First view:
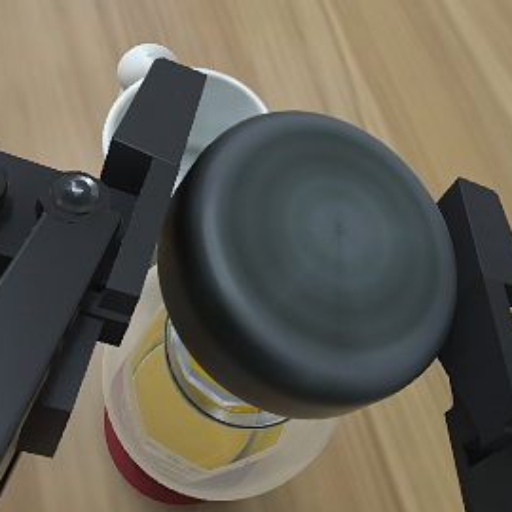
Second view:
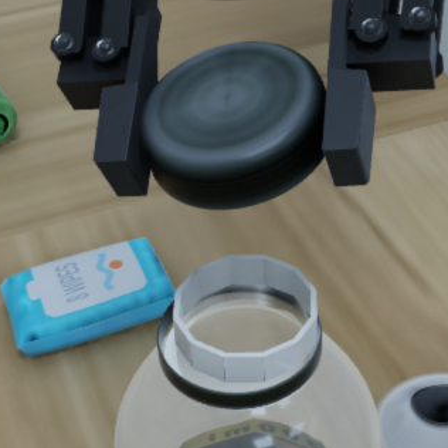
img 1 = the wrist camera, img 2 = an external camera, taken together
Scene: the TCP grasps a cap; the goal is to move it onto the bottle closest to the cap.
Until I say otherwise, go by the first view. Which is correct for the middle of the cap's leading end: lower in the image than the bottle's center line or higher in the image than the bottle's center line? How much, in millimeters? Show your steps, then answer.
Leading end at [297, 265], bottle at [254, 317]
Gap along the axis ≈ 47.4 mm
Pushed straight on, it lands at [249, 329]
Its miss has a component of 12.6 px toward the bottom of the picture
Scale that way ≈ 4.69 px/mm
Offset = 12.6 / 4.69 = 2.7 mm
Answer: 2.7 mm lower
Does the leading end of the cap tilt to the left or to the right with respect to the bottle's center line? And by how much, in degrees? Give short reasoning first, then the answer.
Leading end at [297, 265]
10 mm back along its center line: [329, 238]
If it were straight, that would be at [313, 243]
The difference has a component of 16.3 px to the right
At about 7.36 px/mm, that's 16.3 / 7.36 = 2.2 mm
Its tail end leans asin(2.2 / 10) = 13° that way, so its leading end points to the left
Answer: 13° left
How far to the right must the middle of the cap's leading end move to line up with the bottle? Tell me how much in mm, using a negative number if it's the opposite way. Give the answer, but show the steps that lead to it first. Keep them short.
Leading end at [297, 265], bottle at [254, 317]
Gap along the axis ≈ 47.4 mm
Pushed straight on, it lands at [249, 329]
Its miss has a component of 4.2 px to the left
Scale that way ≈ 4.55 px/mm
Offset = 4.2 / 4.55 = 0.9 mm
Answer: 0.9
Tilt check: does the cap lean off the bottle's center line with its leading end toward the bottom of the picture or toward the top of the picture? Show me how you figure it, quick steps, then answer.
Leading end at [297, 265]
10 mm back along its center line: [329, 238]
If it were straight, that would be at [313, 243]
The difference has a component of 6.5 px toward the top of the picture
At about 7.24 px/mm, that's 6.5 / 7.24 = 0.9 mm
Its tail end leans asin(0.9 / 10) = 5° that way, so its leading end points toward the bottom of the picture
Answer: Down
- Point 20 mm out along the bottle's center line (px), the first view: [270, 294]
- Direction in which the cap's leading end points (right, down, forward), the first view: [-0.42, 0.51, 0.75]
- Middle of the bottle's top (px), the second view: [244, 303]
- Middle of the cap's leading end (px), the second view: [242, 140]
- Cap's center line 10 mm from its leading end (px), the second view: [230, 107]
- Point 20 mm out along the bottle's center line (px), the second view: [242, 242]
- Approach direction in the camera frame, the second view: [0.01, 0.76, 0.65]
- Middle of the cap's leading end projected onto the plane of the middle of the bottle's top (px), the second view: [248, 295]
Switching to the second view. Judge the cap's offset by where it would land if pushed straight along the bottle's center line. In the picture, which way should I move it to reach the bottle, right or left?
left
